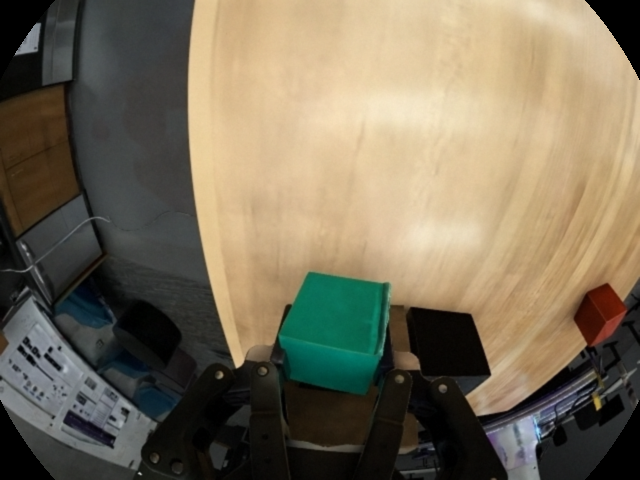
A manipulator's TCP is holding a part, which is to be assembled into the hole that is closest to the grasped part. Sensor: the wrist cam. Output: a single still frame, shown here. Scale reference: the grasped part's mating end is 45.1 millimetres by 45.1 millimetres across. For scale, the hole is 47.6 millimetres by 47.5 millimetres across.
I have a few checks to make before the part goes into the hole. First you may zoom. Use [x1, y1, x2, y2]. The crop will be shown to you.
[200, 260, 410, 470]
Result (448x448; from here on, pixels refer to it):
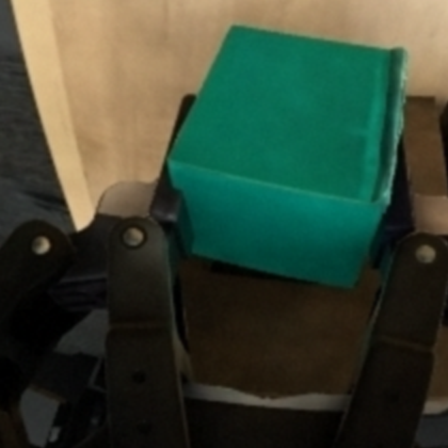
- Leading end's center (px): [290, 203]
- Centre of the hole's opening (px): [288, 214]
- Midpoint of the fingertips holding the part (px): [290, 119]
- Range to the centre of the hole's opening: 17.4 cm
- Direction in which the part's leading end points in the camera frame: [0.00, 0.84, 0.54]
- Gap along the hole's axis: 20.9 mm
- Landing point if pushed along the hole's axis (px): [286, 236]
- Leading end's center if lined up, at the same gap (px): [292, 180]
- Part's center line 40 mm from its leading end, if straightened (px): [300, 113]

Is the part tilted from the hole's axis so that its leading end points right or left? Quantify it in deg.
Right, 1°

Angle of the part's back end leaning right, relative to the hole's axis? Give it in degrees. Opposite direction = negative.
-1

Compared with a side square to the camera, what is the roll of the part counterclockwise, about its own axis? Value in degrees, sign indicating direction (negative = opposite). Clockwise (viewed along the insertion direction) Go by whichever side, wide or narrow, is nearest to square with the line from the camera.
-8

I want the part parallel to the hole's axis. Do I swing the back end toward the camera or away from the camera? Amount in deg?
0°

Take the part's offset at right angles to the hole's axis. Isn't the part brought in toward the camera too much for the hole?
Yes

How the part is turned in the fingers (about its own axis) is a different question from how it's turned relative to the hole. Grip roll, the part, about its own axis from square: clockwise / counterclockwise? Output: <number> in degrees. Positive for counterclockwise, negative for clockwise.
-10

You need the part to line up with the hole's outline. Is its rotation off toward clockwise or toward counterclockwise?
It's off toward clockwise.

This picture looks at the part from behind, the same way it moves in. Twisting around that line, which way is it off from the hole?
Clockwise.
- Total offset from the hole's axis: 8.2 mm
